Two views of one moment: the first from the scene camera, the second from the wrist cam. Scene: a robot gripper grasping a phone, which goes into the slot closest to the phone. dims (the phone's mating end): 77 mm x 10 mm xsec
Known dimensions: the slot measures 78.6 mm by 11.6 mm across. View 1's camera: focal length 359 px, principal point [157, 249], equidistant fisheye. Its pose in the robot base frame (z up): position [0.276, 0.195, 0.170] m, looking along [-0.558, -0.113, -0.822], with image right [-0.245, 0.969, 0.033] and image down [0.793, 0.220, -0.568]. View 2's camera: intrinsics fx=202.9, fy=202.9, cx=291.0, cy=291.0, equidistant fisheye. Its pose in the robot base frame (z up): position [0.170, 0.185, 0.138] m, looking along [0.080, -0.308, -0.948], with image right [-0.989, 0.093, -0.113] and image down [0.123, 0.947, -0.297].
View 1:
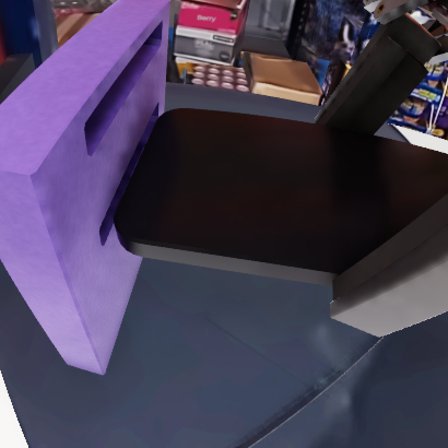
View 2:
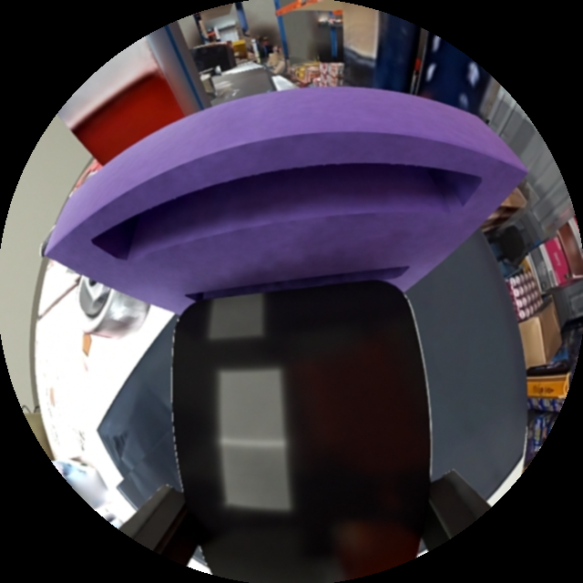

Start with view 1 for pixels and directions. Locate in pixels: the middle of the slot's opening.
[134, 162]
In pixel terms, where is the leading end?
[138, 166]
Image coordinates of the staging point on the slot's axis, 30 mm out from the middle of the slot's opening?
[209, 177]
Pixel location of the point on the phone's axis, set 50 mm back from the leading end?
[270, 182]
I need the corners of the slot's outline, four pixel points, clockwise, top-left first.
[159, 100], [158, 120], [102, 250], [98, 229]
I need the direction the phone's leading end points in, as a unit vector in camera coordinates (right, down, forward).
[-0.96, -0.15, 0.22]
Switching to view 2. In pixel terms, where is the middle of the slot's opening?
[294, 285]
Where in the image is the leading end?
[286, 293]
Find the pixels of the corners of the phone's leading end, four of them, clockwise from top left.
[191, 298], [386, 275], [378, 288], [204, 308]
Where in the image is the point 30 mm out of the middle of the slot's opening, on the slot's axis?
[304, 378]
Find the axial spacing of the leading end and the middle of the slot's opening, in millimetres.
2.7 mm
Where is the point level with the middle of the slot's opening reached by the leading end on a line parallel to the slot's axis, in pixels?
[285, 285]
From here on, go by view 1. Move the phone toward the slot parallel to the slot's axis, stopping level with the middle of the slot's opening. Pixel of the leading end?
[132, 165]
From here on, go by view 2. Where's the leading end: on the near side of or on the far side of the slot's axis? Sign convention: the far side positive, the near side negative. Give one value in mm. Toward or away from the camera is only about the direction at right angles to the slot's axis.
-1.1
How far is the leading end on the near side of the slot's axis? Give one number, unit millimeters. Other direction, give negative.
1.1
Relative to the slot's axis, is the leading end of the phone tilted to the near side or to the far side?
Far side
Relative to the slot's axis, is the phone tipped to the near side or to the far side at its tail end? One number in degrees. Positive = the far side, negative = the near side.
-7
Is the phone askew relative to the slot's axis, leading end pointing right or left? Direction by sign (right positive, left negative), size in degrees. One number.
1
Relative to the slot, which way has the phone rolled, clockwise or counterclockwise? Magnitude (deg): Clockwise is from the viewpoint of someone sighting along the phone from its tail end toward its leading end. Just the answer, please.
0 deg
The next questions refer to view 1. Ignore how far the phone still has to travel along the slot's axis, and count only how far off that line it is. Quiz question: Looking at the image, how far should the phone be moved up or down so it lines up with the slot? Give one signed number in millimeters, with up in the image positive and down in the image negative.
+1.0 mm
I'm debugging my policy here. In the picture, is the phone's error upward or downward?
Downward
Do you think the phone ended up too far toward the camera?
Yes
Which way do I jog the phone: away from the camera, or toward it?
away
